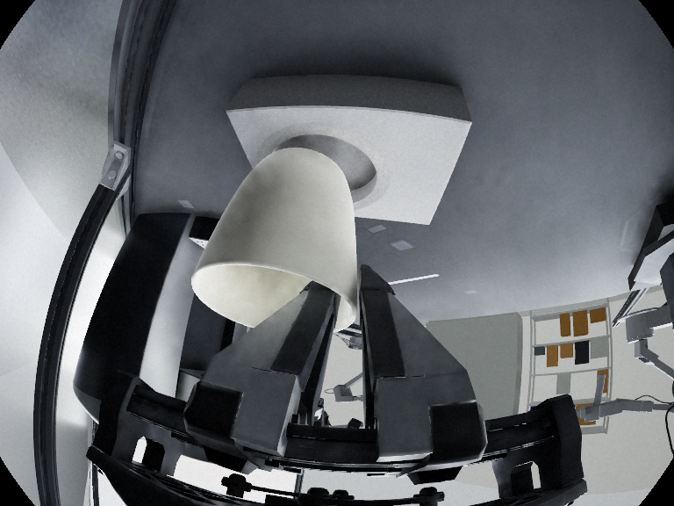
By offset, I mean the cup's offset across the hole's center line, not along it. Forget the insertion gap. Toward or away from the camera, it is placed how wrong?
Too far away from the camera

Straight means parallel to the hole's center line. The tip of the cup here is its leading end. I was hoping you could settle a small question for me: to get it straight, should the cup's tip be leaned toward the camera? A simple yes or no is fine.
Yes

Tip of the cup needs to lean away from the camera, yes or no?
No

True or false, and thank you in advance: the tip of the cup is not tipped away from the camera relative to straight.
False

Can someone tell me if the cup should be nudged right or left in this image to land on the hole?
It should be nudged right.

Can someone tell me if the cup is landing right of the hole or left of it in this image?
It's landing left of it.
